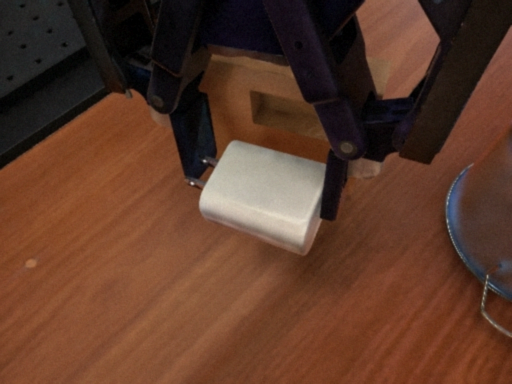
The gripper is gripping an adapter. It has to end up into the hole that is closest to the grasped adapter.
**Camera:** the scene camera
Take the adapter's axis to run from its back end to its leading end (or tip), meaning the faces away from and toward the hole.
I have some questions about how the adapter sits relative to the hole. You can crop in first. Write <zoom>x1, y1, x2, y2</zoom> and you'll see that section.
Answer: <zoom>160, 20, 400, 260</zoom>
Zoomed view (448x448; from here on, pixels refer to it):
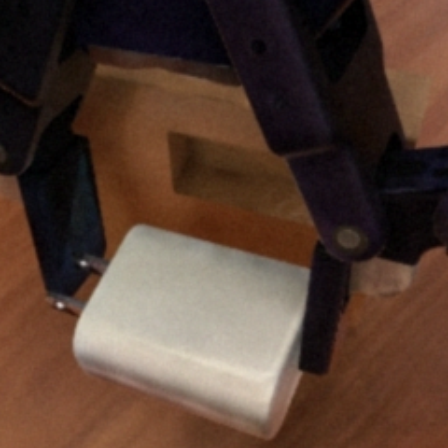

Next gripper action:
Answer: Swing the adapter's back end 5 deg to the right, pivoting on its leading end. Twist it 6 deg clockwise, as seen from its back end. Move the adapter 1 mm to the left and 2 mm toward the viewer. Then slide it straight in.
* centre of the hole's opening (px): (259, 183)
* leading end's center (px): (234, 261)
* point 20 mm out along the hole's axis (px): (237, 245)
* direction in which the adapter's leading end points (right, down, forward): [0.41, -0.82, 0.40]
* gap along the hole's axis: 23 mm
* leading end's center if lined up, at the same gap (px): (233, 256)
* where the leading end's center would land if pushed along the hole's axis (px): (260, 188)
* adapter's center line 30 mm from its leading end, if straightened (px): (196, 367)
